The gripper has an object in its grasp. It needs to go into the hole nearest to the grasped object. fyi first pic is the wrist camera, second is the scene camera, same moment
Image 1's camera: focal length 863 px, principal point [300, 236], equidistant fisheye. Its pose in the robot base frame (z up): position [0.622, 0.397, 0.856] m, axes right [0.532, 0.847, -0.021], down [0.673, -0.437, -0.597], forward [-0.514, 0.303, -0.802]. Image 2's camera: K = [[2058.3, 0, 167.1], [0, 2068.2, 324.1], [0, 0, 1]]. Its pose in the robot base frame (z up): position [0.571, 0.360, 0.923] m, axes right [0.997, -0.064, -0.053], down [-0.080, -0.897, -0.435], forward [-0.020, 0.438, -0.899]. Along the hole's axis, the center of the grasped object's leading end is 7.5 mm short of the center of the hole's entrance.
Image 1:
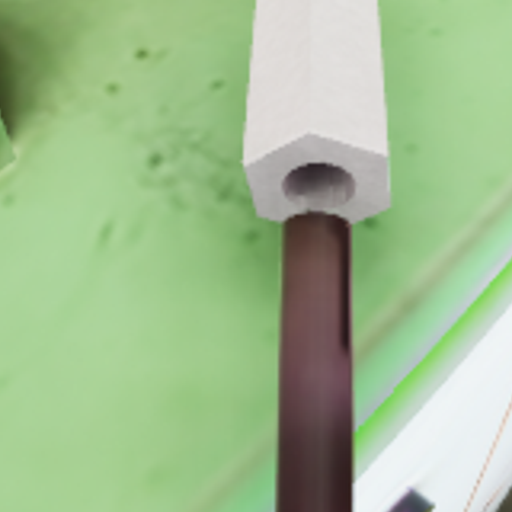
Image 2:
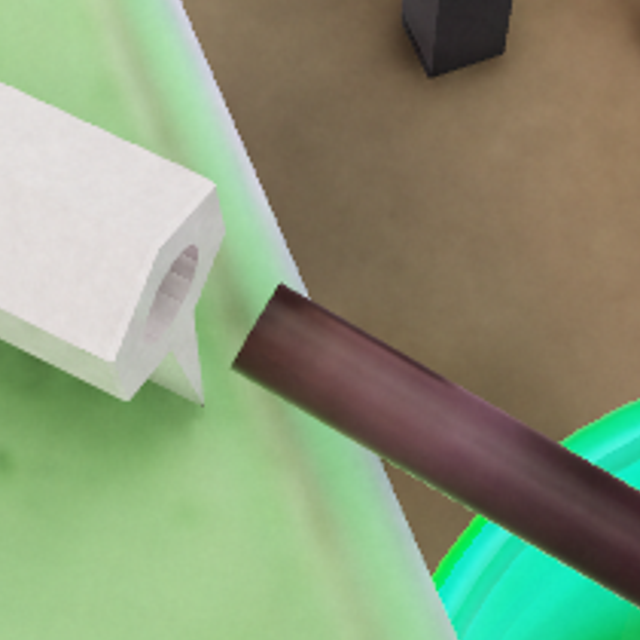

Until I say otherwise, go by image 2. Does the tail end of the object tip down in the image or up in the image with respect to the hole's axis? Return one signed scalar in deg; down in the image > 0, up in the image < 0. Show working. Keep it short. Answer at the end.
Leading end at [254, 325]
30 mm back along its center line: [602, 528]
If it were straight, that would be at [622, 503]
The difference has a component of 31.2 px down in the image
At about 13.72 px/mm, that's 31.2 / 13.72 = 2.3 mm
Its tail end leans asin(2.3 / 30) = 4° that way, so its leading end points up in the image
Answer: 4

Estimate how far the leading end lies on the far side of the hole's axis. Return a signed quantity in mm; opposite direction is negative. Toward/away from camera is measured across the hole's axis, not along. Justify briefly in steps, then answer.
Image 2: leading end at [254, 325], hole at [171, 294]
Image 1: leading end at [316, 227], hole at [319, 187]
Let g be the gap along the axis, d the offset away from image 2's camera, and s the offset downward in image 2
s ≈ -0.6 mm
In image 2 it looks 6.7 mm out along the axis: 0.97 g + 0.26 d = 6.7
In image 1 it looks -0.3 mm across the axis (right is positive): 0.39 d - 0.92 s = -0.3
Solving: g = 7.5 mm, d = -2.2 mm
Answer: -2.2

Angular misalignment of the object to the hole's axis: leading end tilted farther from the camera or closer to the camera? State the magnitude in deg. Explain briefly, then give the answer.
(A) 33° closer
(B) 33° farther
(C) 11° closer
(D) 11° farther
If it were straight, the object would be seen about 77° from end-on
It's seen about 88° from end-on
Its tail end leans 88 - 77 = 11° farther from the camera, so its leading end points closer to the camera
Answer: C
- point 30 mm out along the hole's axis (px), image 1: [317, 428]
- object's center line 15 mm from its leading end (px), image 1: [315, 361]
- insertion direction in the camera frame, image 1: [0.02, -0.80, 0.60]
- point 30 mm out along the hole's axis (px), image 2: [525, 465]
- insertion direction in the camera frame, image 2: [-0.87, -0.42, 0.26]
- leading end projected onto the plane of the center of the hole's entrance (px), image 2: [168, 284]
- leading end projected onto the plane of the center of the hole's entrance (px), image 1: [316, 174]
